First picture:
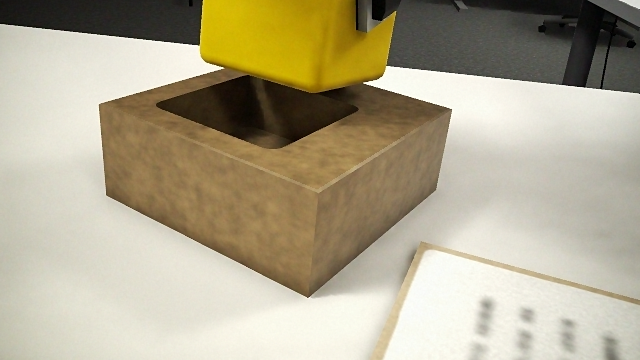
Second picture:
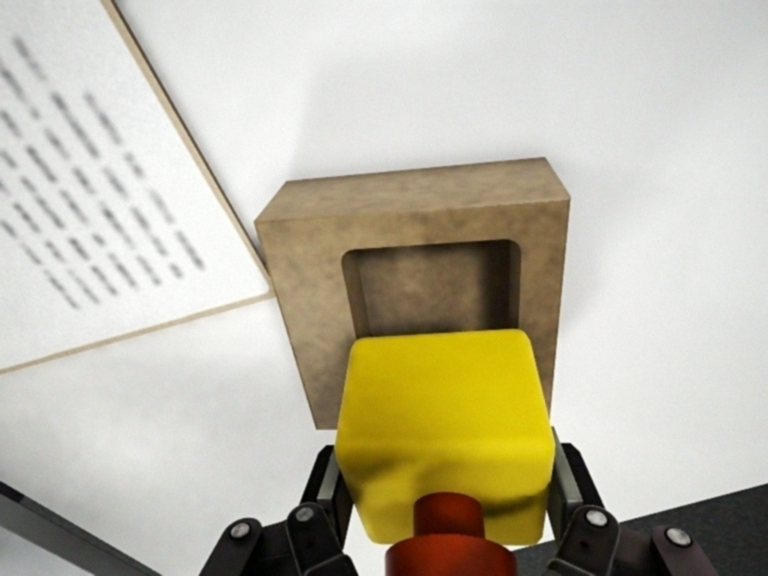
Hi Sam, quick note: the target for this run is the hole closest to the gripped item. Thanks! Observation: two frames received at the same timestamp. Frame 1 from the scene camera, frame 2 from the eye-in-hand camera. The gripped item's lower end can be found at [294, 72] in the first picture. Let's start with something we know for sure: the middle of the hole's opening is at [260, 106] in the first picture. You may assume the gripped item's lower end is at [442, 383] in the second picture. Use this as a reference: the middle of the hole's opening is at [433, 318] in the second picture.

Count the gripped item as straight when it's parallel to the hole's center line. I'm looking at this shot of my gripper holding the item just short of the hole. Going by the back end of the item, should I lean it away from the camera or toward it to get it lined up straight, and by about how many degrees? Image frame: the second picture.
Toward the camera, 7°

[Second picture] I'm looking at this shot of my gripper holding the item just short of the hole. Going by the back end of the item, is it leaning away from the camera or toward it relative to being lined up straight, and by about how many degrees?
Away from the camera, 7°

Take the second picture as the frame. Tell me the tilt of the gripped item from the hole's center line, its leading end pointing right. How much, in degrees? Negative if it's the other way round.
-1

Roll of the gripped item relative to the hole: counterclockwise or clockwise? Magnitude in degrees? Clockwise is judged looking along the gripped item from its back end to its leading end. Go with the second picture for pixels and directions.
Counterclockwise, 1 degree

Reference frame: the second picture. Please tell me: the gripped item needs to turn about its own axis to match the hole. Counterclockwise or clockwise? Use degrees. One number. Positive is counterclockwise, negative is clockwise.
-1

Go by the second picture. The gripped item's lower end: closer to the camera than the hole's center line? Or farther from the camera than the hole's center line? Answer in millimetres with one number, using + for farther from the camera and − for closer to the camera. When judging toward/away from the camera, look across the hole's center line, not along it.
28.2

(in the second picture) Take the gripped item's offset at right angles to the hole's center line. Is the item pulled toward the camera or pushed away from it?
pushed

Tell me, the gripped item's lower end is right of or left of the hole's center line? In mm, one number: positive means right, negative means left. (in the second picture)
4.0
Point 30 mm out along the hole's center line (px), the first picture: [263, 43]
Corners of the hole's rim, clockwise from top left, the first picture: [149, 104], [251, 73], [363, 108], [273, 151]
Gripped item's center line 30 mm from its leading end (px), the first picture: [302, 10]
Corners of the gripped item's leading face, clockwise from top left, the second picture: [356, 335], [521, 325], [517, 424], [381, 428]
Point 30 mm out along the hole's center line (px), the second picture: [433, 365]
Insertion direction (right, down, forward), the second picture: [0.10, -0.54, 0.84]
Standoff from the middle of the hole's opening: 10.2 mm
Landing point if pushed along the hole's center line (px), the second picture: [442, 367]
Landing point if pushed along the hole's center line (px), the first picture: [292, 91]

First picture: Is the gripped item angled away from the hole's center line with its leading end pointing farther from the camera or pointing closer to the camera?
Closer

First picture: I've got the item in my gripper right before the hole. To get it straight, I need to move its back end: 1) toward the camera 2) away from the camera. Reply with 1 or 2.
1

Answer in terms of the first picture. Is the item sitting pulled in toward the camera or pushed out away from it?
Pushed out away from the camera, 24.1 mm.
